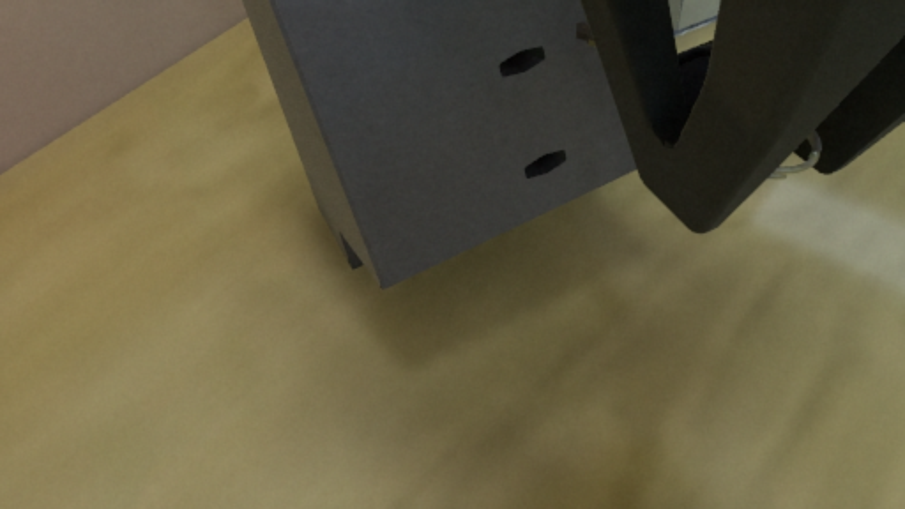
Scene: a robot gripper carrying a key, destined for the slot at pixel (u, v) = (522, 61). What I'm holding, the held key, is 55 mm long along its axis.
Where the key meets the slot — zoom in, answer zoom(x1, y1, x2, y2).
zoom(470, 0, 660, 190)
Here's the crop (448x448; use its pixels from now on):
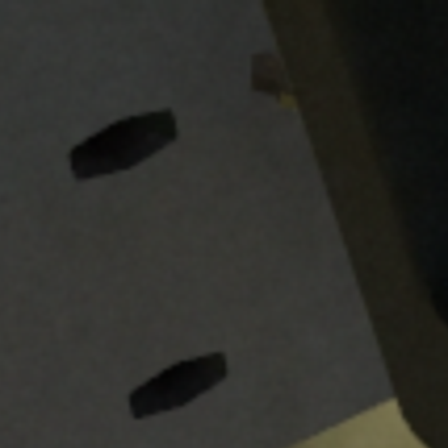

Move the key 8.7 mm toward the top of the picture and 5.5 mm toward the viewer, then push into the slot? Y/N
No. That move goes the wrong way. Swing the key's rear end 10° toward the top of the picture and 7° toward the viewer, pivoting on its leading end. Move the key 8.7 mm toward the bottom of the picture and 5.5 mm toward the viewer. Then slide it straight in.

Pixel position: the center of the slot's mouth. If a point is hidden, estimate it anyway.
(123, 144)

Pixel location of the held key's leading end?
(255, 60)

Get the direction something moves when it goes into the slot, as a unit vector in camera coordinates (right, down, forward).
[-0.39, -0.38, 0.84]

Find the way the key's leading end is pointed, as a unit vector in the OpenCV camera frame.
[-0.45, -0.53, 0.72]

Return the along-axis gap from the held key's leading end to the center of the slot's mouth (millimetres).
7.1

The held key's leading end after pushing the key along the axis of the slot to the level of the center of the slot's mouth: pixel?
(208, 51)

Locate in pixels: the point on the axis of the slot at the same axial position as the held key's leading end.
(166, 157)
